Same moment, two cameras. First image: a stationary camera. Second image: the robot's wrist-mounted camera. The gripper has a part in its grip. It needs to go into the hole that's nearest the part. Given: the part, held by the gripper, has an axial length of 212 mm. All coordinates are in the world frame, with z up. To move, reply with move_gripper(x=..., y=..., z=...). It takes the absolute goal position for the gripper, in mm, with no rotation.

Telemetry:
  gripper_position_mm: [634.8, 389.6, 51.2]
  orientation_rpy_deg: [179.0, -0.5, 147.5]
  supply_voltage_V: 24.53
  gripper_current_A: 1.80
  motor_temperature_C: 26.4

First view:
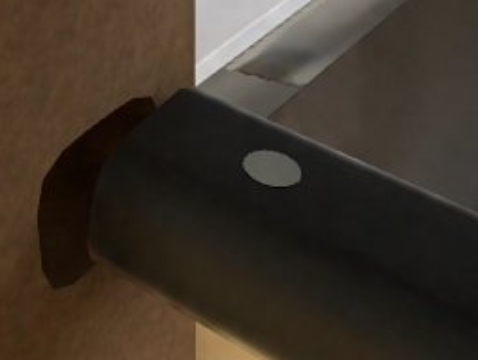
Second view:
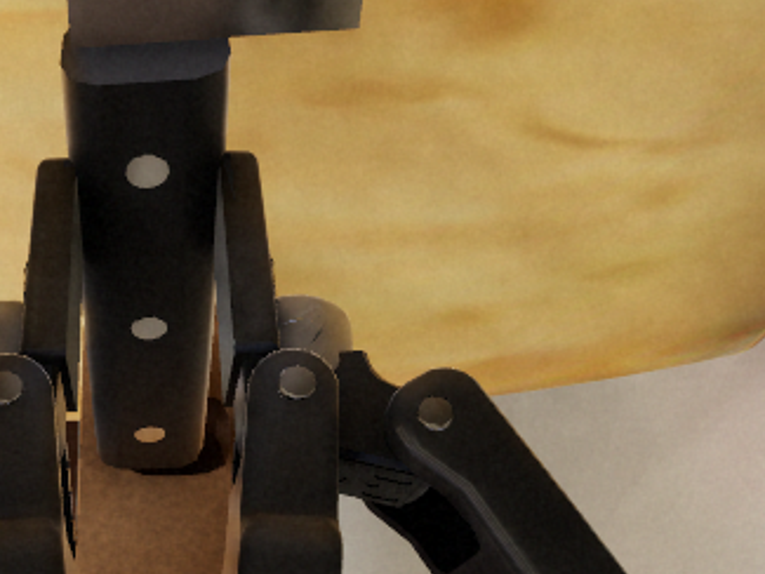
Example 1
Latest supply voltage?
24.53 V
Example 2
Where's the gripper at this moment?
[634.8, 389.6, 51.2]
